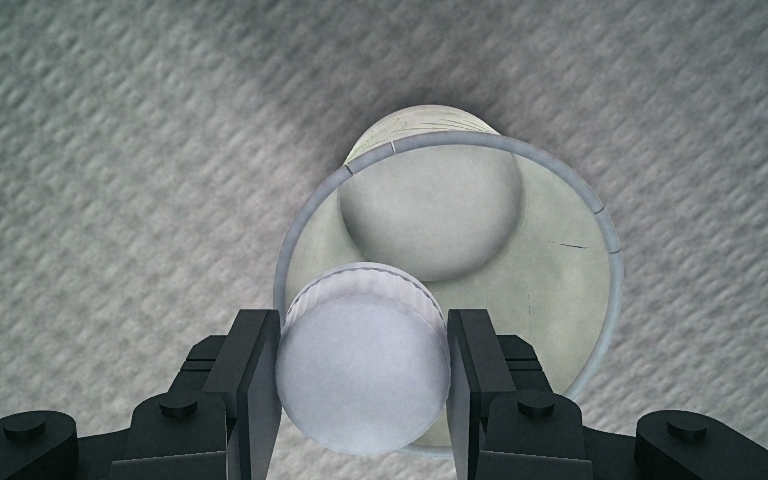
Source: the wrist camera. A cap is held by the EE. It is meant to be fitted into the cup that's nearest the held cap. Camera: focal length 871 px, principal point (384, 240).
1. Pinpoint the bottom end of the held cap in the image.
(365, 340)

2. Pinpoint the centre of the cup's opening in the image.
(451, 308)

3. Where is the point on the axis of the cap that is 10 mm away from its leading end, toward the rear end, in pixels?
(363, 360)

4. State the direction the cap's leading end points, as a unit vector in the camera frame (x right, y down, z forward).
[0.00, -0.27, 0.96]

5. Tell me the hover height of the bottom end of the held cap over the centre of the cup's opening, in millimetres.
10.7

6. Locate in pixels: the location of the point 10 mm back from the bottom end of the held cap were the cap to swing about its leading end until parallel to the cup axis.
(363, 364)

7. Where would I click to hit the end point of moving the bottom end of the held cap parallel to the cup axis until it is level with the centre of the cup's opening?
(366, 316)

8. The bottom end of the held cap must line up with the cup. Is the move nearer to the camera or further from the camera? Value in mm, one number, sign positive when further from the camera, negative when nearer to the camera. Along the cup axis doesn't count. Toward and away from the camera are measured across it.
-0.7

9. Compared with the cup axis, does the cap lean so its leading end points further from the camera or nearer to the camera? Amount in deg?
4.6° further

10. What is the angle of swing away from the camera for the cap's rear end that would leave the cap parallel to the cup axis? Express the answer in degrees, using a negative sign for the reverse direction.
+4.6

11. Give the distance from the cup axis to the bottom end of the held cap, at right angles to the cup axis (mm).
17.7

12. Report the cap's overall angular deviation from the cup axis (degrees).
4.6
